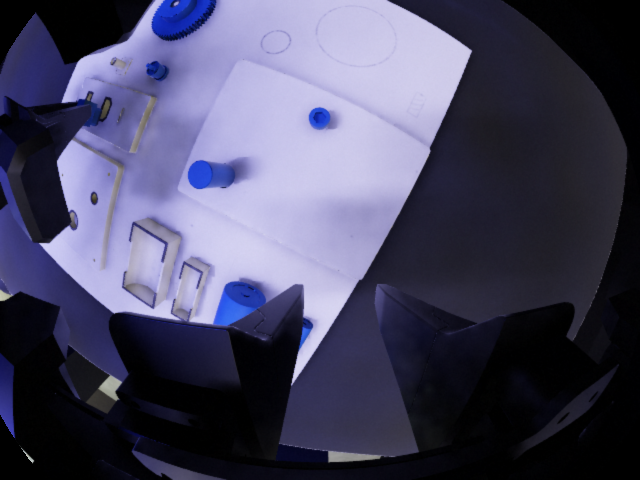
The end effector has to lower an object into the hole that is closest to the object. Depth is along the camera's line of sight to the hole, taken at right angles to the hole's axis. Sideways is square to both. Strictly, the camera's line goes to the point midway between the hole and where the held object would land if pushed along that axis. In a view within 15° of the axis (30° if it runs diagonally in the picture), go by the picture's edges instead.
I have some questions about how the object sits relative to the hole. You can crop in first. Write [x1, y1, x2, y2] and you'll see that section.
[50, 70, 150, 170]
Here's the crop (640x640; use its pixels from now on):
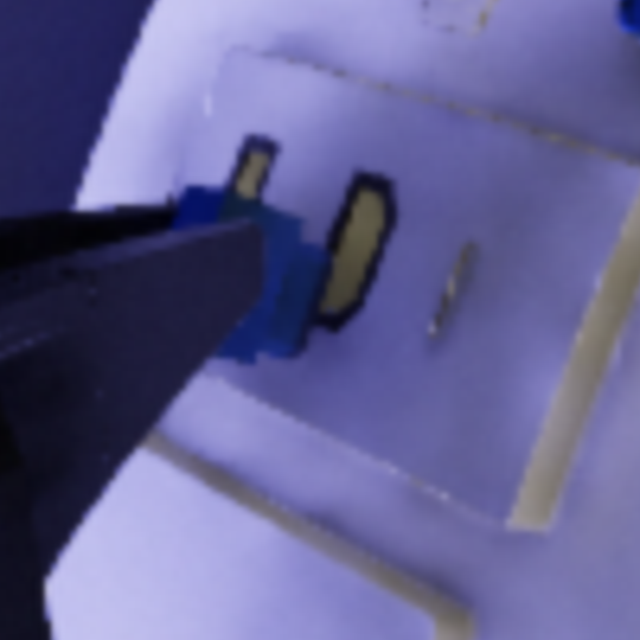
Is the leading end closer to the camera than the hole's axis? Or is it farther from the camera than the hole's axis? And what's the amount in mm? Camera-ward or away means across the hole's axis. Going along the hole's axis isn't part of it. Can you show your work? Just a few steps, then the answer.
Leading end at (305, 305), hole at (352, 253)
Gap along the axis ≈ 5.4 mm
Pushed straight in, it lands at (330, 310)
Its miss has a component of 3.2 px farther from the camera
Scale that way ≈ 3.72 px/mm
Offset = 3.2 / 3.72 = 0.9 mm
Final answer: Farther, 0.9 mm
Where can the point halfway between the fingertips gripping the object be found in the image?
(230, 250)
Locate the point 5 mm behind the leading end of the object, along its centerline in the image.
(282, 297)
